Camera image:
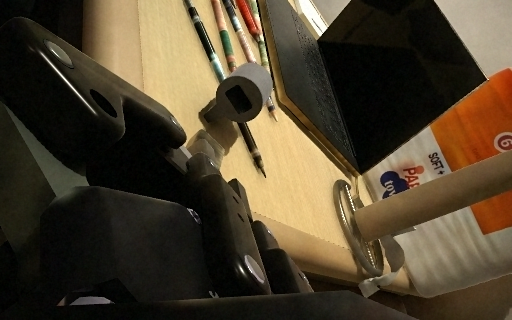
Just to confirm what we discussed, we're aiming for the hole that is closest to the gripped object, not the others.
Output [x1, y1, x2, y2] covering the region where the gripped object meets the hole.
[170, 50, 300, 180]
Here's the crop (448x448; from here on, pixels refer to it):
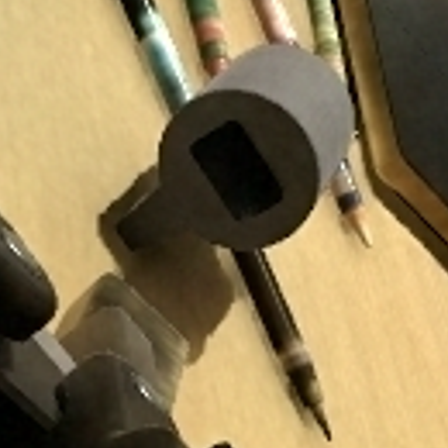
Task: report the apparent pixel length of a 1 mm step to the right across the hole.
4.6
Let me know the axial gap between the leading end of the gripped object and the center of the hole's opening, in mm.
81 mm
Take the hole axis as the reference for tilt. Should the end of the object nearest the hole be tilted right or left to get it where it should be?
right
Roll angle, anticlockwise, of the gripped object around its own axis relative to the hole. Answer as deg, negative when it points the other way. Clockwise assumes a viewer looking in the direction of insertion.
11
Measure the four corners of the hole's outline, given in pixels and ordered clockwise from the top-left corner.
[186, 146], [235, 116], [288, 197], [238, 226]
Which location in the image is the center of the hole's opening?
[237, 172]
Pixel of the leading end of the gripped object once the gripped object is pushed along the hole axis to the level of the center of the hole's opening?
[249, 173]
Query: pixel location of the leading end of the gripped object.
[128, 327]
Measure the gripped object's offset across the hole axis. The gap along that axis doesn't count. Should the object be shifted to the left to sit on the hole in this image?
Yes
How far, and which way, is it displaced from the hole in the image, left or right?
3 mm right
